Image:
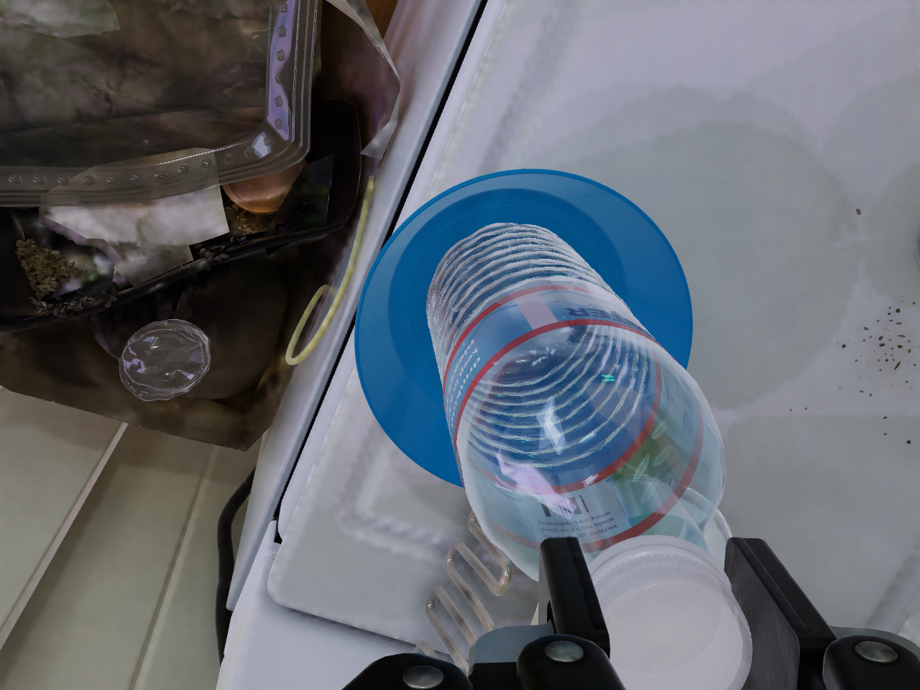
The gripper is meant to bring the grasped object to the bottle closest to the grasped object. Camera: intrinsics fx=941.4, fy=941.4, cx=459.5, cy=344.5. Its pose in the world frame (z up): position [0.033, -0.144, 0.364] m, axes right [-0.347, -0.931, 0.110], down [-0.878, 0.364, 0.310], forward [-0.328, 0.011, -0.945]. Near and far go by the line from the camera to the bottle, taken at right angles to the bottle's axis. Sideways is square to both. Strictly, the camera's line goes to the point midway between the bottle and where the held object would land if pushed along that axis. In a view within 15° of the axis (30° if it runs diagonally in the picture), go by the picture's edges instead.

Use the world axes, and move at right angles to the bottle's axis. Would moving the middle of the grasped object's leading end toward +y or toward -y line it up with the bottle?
-y

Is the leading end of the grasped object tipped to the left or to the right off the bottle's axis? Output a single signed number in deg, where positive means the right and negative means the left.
3

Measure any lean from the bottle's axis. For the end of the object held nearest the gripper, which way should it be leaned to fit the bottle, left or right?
right

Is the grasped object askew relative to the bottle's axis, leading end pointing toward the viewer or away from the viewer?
away

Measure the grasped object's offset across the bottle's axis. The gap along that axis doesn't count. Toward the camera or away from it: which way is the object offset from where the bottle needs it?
Toward

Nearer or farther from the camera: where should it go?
farther

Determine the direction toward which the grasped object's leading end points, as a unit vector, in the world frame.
[-0.14, -0.08, -0.99]

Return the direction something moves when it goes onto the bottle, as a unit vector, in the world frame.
[0.00, 0.00, -1.00]

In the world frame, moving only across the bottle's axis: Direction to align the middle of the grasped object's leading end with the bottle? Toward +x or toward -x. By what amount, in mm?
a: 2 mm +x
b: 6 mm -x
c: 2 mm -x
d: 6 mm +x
b
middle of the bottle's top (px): (650, 569)
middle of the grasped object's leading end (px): (651, 611)
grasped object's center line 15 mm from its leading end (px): (669, 657)

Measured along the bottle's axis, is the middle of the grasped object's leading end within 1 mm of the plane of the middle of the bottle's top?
no
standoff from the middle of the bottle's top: 19 mm
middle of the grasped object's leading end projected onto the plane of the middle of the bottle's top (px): (621, 553)
